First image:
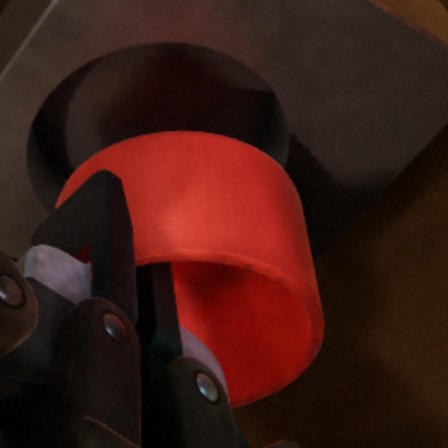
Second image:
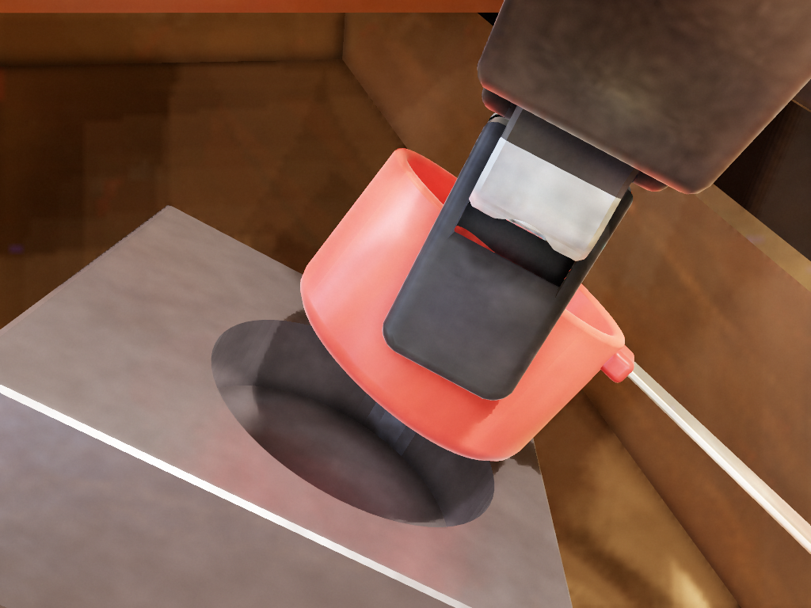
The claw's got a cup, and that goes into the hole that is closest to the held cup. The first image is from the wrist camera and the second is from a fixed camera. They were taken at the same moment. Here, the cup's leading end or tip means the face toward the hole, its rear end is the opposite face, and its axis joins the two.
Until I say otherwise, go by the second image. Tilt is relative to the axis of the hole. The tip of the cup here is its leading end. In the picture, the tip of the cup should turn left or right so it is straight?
right

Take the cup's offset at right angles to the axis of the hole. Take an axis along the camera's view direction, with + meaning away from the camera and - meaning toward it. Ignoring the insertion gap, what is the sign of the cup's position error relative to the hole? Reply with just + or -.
+

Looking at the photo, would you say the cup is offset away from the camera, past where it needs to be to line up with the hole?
Yes

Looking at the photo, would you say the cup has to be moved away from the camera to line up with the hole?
No

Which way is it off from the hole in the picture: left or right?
Right

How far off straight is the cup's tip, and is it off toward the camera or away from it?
3.3°, toward the camera
